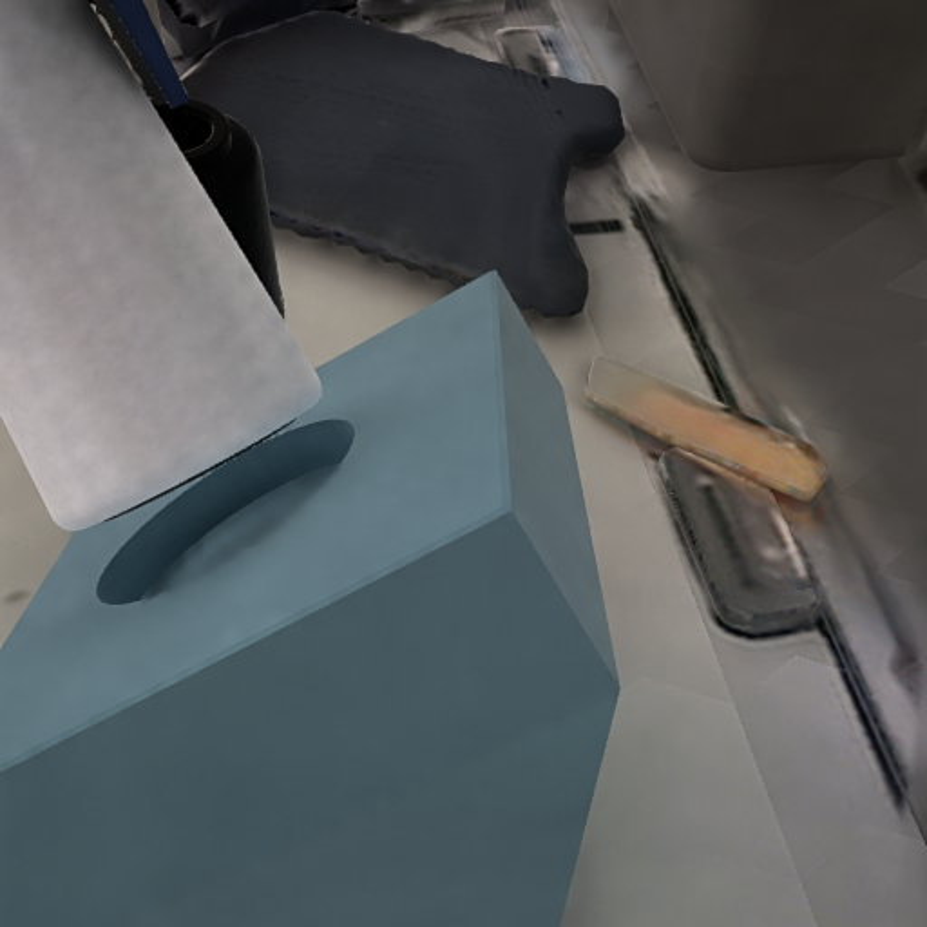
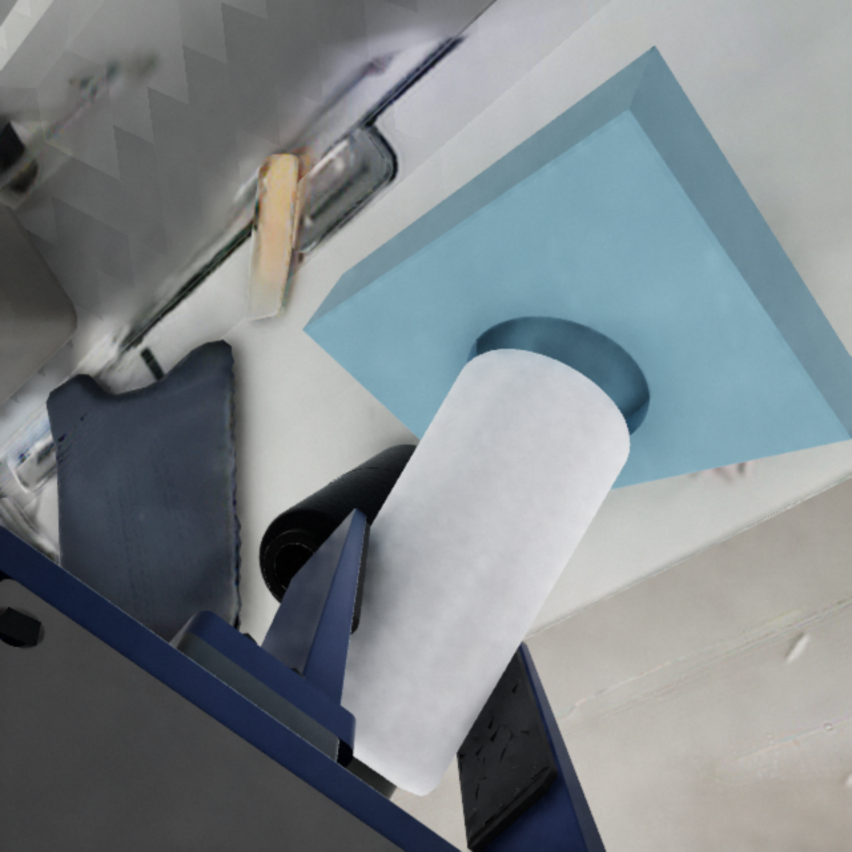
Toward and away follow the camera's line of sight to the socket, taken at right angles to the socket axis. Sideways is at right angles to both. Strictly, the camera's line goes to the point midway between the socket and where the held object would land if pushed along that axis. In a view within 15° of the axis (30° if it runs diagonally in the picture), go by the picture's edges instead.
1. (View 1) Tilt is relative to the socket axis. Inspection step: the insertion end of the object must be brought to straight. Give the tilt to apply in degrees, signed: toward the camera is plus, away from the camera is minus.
-10°
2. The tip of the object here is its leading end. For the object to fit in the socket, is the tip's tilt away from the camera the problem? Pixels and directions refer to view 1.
No
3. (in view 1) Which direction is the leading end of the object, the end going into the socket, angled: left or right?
left
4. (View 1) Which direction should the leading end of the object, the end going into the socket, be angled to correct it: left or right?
right
